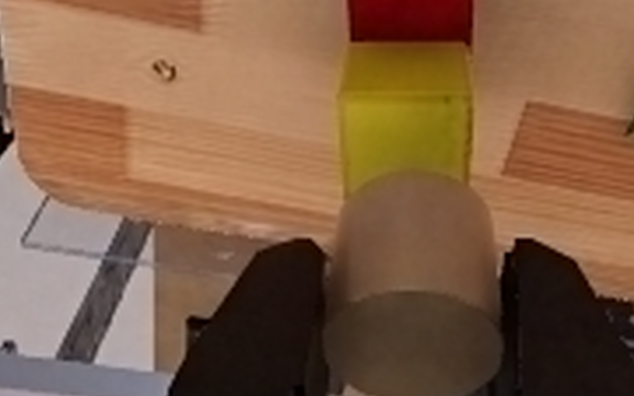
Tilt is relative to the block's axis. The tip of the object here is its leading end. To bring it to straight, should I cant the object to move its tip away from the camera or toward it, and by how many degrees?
Tip away from the camera, 4.2°
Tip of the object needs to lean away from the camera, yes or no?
Yes
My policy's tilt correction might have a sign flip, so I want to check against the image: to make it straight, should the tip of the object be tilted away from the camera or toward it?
The tip should be tilted away from the camera.
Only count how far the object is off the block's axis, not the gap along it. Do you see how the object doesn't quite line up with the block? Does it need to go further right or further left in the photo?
It needs to go further left.
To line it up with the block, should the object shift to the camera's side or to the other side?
the other side
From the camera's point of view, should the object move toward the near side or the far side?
Toward the far side.
